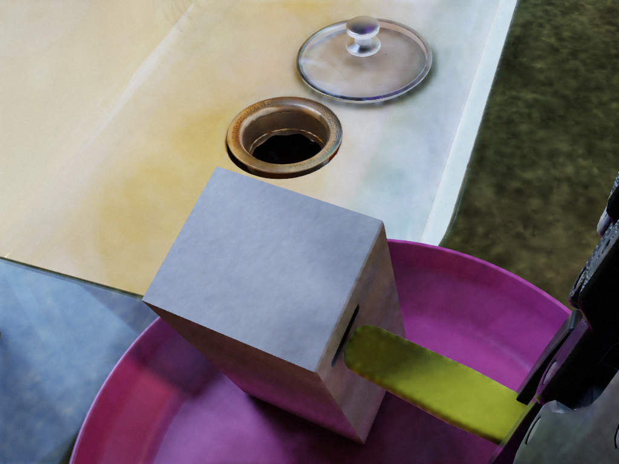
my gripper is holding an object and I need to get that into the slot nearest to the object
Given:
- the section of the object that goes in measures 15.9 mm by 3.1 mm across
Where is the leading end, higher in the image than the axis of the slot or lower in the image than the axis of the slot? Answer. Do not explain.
Lower
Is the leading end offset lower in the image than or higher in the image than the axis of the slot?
Lower
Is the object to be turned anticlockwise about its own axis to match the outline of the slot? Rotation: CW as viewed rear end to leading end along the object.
Yes
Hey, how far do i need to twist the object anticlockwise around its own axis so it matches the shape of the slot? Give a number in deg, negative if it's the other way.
+24
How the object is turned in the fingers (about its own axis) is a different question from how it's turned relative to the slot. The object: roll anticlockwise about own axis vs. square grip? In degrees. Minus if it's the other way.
+1
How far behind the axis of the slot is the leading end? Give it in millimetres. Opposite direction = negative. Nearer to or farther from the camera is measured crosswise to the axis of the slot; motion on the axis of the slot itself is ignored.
+1.5
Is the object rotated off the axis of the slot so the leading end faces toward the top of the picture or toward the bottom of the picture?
Up
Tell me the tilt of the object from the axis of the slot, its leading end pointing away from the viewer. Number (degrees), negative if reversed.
-5
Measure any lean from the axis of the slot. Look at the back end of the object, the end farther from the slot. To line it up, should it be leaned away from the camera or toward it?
Toward it
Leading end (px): [348, 340]
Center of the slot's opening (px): [345, 335]
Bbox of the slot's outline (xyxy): [330, 302, 360, 368]
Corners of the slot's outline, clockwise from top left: [358, 302], [360, 307], [332, 368], [330, 364]
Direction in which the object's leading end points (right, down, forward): [-0.88, -0.40, 0.26]
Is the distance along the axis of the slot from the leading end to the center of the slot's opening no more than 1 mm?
Yes
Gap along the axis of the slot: 0.8 mm
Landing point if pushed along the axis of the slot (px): [345, 339]
